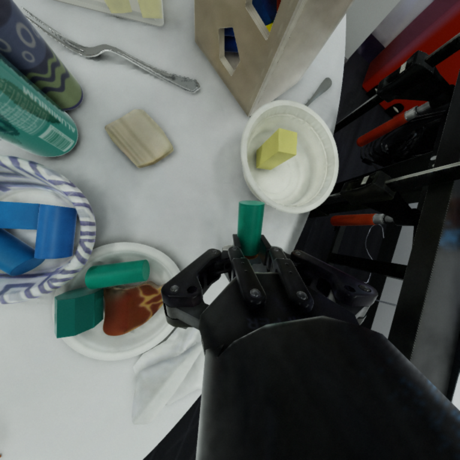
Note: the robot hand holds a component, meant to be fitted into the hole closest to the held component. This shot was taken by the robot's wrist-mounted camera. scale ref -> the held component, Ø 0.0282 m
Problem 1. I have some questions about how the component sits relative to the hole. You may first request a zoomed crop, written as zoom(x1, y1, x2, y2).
zoom(190, 180, 290, 280)
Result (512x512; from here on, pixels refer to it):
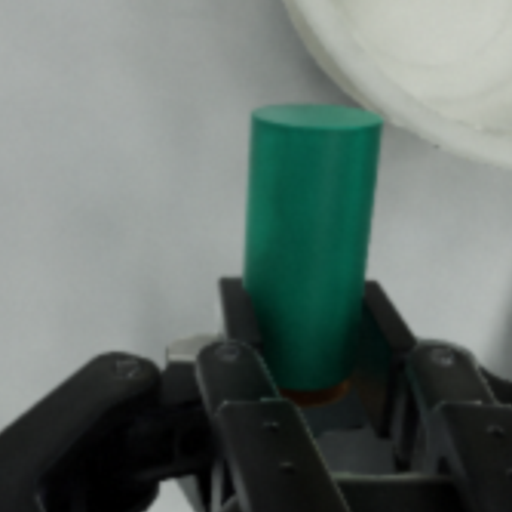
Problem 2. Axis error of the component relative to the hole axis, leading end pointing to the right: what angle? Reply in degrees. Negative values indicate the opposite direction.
-1.1
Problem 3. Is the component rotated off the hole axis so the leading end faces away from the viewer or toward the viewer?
away
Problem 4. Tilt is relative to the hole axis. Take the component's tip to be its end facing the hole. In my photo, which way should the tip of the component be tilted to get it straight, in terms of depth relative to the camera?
Toward the camera
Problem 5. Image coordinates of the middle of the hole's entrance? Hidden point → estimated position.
[286, 377]
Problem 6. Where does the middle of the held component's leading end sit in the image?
[296, 359]
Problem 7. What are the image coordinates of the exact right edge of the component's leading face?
[355, 364]
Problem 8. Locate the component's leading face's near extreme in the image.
[294, 391]
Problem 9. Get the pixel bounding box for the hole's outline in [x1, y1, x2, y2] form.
[228, 353, 346, 405]
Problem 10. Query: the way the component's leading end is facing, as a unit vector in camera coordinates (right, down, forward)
[-0.02, 0.93, 0.37]
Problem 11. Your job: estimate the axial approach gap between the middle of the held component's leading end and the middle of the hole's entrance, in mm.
5 mm
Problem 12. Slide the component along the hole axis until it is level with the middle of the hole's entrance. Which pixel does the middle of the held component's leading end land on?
[295, 378]
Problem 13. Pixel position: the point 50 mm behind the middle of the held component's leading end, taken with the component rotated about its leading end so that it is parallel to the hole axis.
[308, 153]
